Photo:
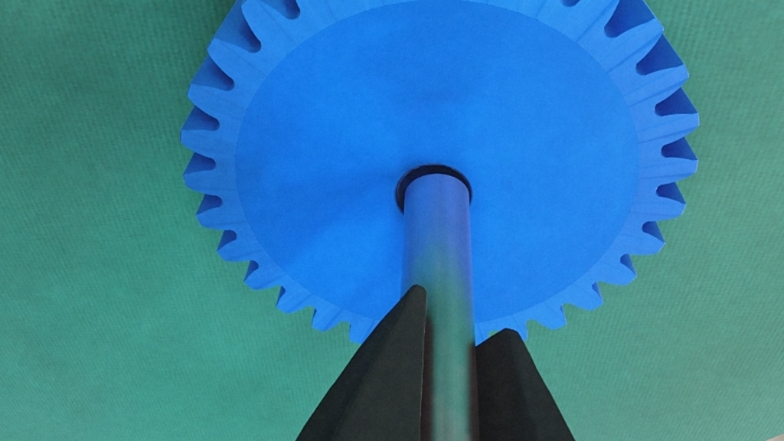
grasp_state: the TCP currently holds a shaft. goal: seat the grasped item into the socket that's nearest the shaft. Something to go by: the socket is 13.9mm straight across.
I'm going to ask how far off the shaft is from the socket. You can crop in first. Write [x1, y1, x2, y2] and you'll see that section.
[250, 40, 620, 410]
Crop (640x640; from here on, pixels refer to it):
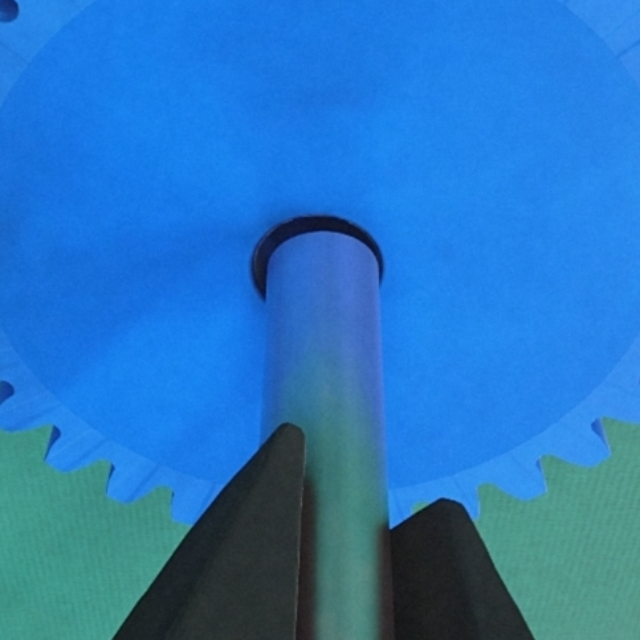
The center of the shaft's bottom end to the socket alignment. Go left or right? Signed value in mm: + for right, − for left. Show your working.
Leading end at (322, 267), socket at (316, 269)
Gap along the axis ≈ 1.9 mm
Pushed straight in, it lands at (322, 257)
Its miss has a component of 5.9 px right
Scale that way ≈ 8.99 px/mm
Offset = 5.9 / 8.99 = 0.7 mm
Answer: -0.7
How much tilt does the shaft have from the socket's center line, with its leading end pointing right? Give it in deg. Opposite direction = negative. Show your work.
Leading end at (322, 267)
30 mm back along its center line: (322, 506)
If it were straight, that would be at (326, 473)
The difference has a component of 4.5 px left
At about 11.15 px/mm, that's 4.5 / 11.15 = 0.4 mm
Its back end leans asin(0.4 / 30) = 1° that way, so its leading end points right
Answer: +1
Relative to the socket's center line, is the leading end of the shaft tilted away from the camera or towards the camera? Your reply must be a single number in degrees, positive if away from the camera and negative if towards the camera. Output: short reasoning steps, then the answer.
Leading end at (322, 267)
30 mm back along its center line: (322, 506)
If it were straight, that would be at (326, 473)
The difference has a component of 36.3 px away from the camera
At about 7.38 px/mm, that's 36.3 / 7.38 = 4.9 mm
Its back end leans asin(4.9 / 30) = 9° that way, so its leading end points towards the camera
Answer: -9
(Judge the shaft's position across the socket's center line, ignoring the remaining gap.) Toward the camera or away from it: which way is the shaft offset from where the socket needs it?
Toward
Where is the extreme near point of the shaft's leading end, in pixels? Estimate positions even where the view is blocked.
(322, 228)
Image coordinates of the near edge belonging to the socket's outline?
(315, 218)
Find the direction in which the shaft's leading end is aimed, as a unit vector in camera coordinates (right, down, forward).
[0.05, -0.76, 0.65]
